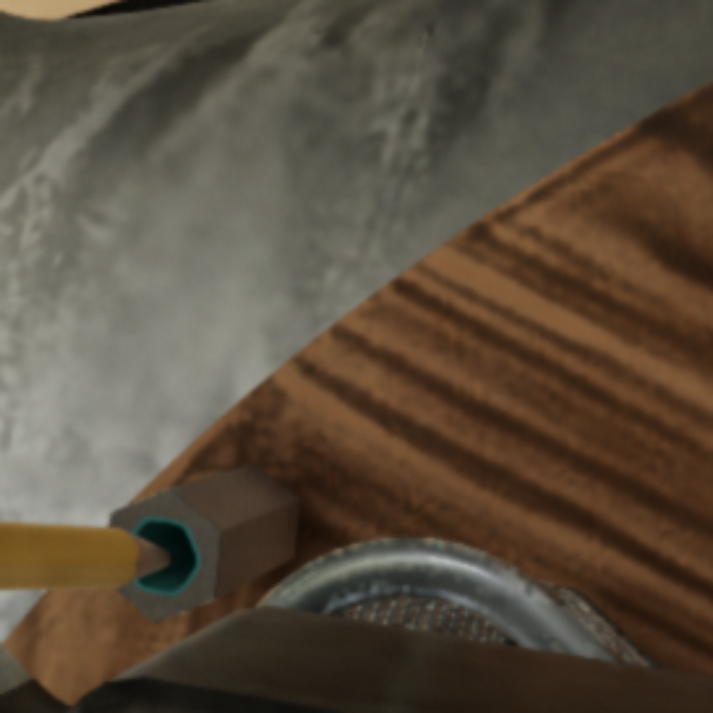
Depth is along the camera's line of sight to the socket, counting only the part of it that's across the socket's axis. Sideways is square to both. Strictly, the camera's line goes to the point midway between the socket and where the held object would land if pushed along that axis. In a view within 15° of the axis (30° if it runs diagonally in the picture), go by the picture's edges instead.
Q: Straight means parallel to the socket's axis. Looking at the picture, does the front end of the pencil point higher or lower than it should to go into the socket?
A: lower
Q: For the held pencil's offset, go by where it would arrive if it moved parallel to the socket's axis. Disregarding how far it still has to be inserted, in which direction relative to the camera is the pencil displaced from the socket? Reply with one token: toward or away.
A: toward
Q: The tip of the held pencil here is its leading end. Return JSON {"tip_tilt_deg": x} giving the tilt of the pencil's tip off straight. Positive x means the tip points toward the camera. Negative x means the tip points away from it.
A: {"tip_tilt_deg": 4}
